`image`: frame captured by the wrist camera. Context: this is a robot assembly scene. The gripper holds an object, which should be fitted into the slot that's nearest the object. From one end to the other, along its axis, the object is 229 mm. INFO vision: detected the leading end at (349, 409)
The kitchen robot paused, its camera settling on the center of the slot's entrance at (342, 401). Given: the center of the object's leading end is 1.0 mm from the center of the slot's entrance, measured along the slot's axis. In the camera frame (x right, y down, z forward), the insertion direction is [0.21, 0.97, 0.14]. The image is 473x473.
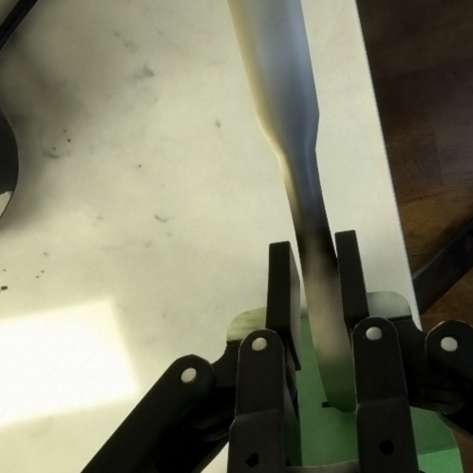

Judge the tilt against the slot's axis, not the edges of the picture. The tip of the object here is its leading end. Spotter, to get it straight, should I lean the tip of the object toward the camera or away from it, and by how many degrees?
Toward the camera, 15°
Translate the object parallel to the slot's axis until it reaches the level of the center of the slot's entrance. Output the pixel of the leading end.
(349, 411)
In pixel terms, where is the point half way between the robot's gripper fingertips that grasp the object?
(317, 256)
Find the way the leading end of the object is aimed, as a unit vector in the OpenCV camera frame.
[0.18, 0.90, 0.39]
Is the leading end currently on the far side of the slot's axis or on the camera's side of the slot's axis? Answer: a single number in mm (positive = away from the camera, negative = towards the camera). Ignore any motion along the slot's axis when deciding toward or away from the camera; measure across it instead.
-7
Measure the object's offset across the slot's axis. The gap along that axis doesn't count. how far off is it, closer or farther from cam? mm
closer, 7 mm
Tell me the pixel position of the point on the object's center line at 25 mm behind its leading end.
(340, 365)
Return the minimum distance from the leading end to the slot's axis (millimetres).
7 mm
